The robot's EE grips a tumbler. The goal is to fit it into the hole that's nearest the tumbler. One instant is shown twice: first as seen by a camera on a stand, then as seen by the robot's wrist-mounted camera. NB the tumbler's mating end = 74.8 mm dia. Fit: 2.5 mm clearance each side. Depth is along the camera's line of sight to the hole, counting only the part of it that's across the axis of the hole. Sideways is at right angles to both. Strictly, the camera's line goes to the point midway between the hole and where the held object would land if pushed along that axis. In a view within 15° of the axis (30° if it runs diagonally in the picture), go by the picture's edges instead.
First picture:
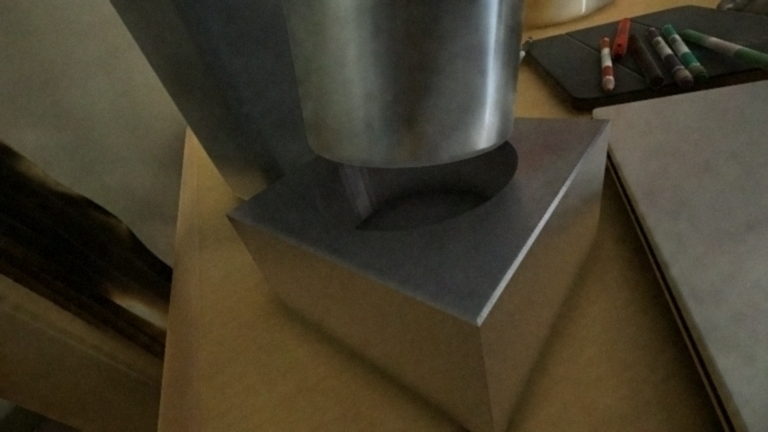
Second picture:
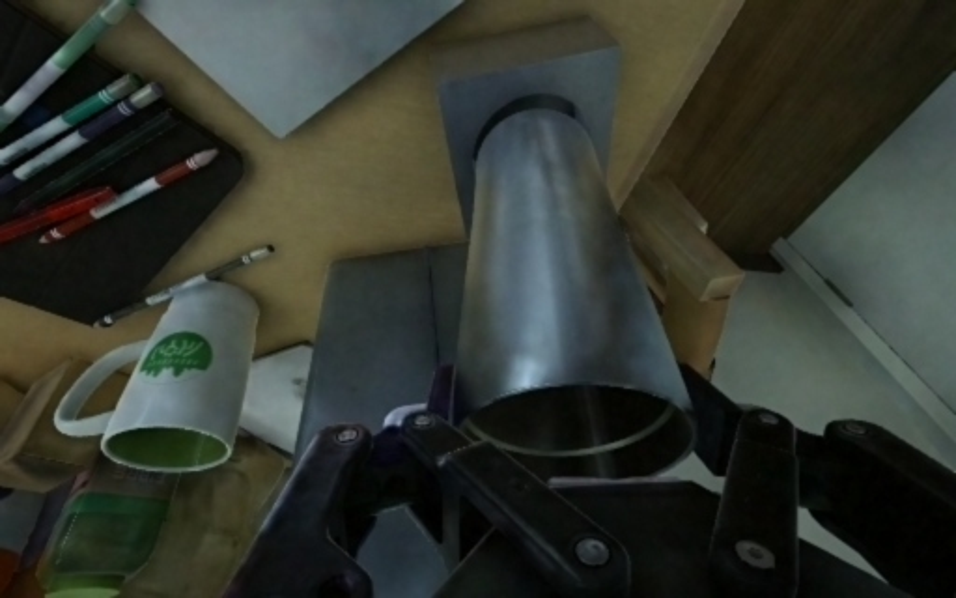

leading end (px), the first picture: (407,133)
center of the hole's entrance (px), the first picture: (411,168)
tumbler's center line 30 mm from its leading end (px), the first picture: (404,46)
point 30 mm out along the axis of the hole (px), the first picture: (394,94)
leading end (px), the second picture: (534,166)
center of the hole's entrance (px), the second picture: (532,155)
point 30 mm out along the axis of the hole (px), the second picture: (543,180)
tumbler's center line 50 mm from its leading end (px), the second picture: (540,210)
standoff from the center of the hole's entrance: 14.3 mm
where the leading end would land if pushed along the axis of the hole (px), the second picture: (529,155)
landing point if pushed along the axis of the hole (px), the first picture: (415,166)

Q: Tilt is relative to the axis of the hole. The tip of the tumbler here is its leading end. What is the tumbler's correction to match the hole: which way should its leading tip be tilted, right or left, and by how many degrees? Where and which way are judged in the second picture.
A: Left, 8 degrees

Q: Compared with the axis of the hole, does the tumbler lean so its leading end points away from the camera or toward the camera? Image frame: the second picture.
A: away

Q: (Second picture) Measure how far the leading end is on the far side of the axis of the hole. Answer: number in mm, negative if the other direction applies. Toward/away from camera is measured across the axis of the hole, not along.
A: -1.1

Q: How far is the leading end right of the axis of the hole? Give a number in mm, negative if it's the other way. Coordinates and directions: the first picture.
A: 1.6

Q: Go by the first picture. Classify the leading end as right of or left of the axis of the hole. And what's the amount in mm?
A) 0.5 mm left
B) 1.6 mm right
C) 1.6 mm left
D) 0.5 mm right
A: B
